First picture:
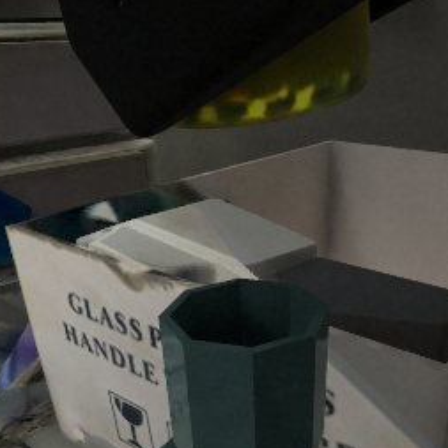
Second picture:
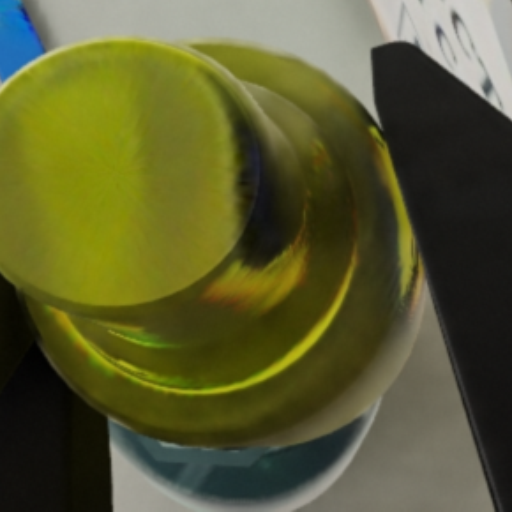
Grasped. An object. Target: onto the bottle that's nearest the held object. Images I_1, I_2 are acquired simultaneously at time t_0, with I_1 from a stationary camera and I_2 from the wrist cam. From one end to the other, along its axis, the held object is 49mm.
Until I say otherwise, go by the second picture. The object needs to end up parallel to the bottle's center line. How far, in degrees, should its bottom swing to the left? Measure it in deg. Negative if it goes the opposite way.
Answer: +8

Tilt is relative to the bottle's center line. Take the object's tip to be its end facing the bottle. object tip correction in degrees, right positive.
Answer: -8

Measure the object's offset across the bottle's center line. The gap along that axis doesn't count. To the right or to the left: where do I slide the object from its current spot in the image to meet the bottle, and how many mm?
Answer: To the left, 5 mm

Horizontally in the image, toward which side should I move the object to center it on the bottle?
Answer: The left.

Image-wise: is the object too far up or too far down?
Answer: Too far up

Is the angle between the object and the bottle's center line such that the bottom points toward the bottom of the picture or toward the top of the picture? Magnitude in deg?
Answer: Up, 1°

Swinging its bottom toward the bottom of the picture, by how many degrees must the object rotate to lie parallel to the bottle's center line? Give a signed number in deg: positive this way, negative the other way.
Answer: +1
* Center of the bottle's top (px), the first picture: (245, 310)
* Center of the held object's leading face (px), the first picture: (254, 98)
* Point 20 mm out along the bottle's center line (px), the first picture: (240, 162)
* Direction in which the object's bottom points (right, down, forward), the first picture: [0.13, 0.81, 0.58]
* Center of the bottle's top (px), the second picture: (208, 349)
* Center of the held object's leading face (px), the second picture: (254, 268)
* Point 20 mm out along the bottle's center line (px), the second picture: (198, 335)
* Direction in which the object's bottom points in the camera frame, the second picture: [0.24, 0.27, 0.93]
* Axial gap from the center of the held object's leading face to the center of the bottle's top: 26 mm
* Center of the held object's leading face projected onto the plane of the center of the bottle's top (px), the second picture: (258, 299)
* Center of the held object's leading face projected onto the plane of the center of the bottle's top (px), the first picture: (258, 290)

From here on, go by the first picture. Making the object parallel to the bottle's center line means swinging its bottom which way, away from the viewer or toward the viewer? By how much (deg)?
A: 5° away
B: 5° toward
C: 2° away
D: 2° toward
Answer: B

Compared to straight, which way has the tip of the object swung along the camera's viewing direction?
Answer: Away from the camera

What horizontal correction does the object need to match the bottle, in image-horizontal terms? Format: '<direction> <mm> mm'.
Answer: left 2 mm

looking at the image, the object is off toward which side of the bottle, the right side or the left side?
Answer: the right side
